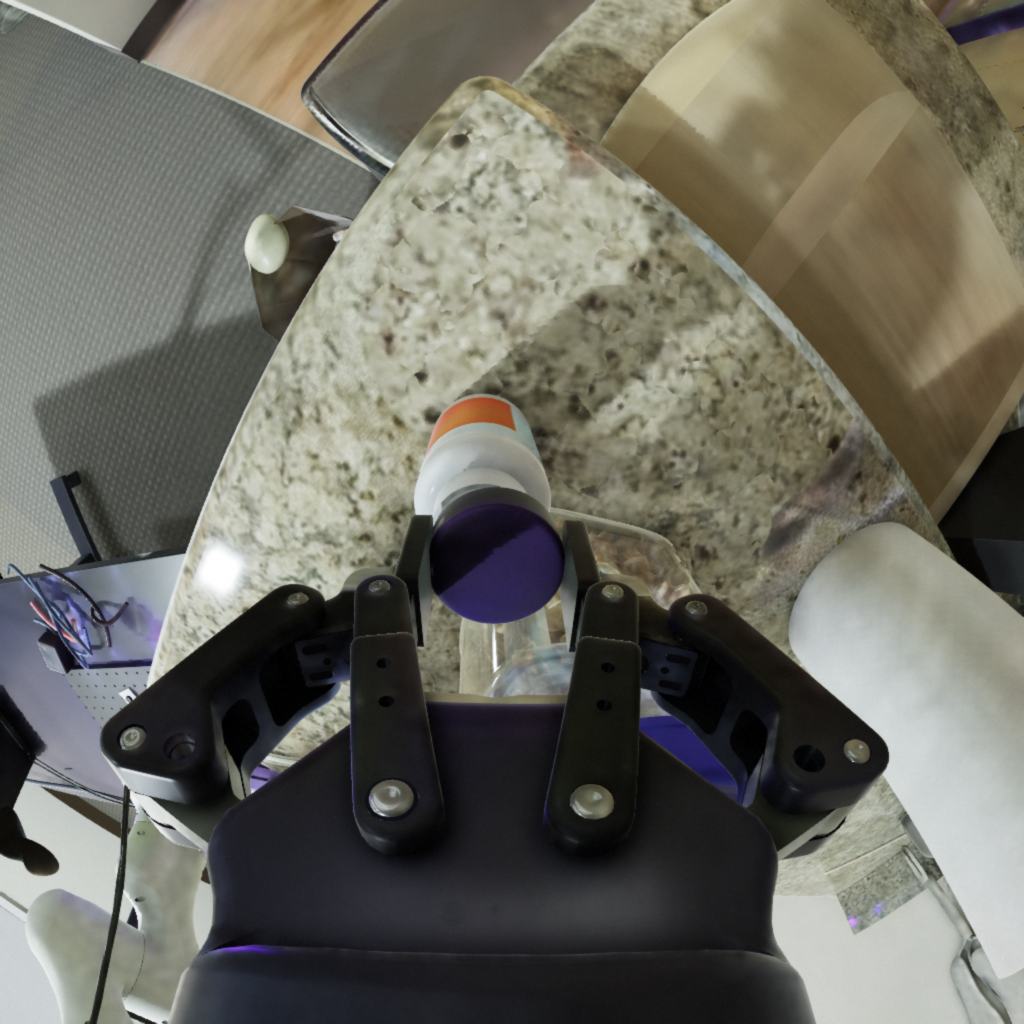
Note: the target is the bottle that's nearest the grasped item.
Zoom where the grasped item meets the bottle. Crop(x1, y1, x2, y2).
crop(380, 420, 630, 670)
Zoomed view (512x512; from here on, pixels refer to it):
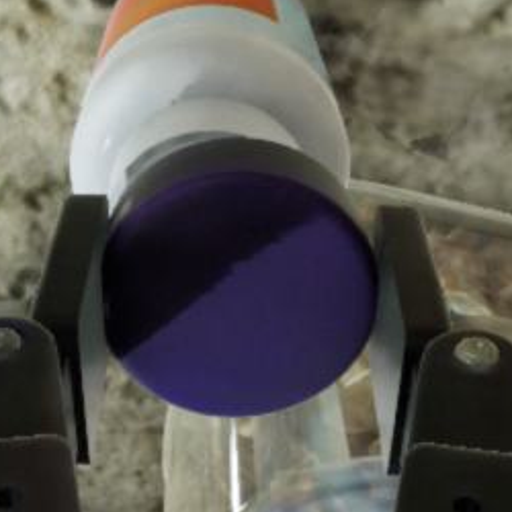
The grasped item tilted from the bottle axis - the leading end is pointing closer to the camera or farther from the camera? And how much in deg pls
0.2 degrees closer
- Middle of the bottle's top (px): (210, 230)
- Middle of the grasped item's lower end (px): (235, 258)
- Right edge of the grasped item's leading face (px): (366, 253)
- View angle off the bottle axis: 27.0 degrees
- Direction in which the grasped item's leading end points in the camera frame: [-0.07, -0.42, 0.91]
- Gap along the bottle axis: 9.3 mm
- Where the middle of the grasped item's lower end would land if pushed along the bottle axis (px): (233, 230)
